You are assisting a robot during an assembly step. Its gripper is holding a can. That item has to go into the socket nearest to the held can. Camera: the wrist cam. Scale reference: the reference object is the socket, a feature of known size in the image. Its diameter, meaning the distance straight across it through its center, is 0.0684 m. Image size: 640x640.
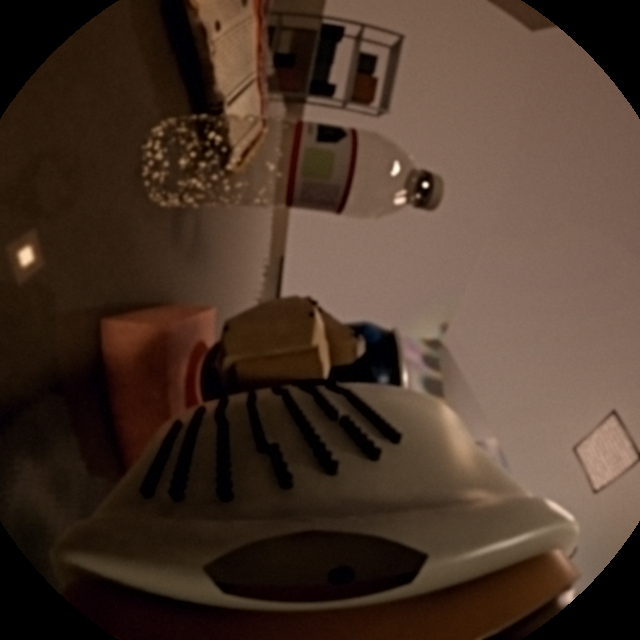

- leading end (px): [219, 384]
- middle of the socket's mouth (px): [199, 384]
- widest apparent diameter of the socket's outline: 90 px
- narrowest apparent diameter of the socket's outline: 25 px
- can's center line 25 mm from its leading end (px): [249, 383]
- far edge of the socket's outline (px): [210, 385]
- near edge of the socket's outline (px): [184, 383]
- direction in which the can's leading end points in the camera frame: [-0.97, 0.12, 0.23]
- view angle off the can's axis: 54 degrees
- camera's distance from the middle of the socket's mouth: 20.6 cm
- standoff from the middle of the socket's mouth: 19 mm
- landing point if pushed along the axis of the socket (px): [195, 381]
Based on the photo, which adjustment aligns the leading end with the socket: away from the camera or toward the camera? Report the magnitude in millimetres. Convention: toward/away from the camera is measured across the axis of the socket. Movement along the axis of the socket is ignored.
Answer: Can't tell exactly from this view: somewhere between 10 mm away and 22 mm away. I'd look again from closer, or from another side.
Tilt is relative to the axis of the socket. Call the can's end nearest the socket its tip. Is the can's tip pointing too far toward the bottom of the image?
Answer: Yes
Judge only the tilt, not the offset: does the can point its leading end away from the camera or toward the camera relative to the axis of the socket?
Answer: away
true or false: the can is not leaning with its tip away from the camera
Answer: false
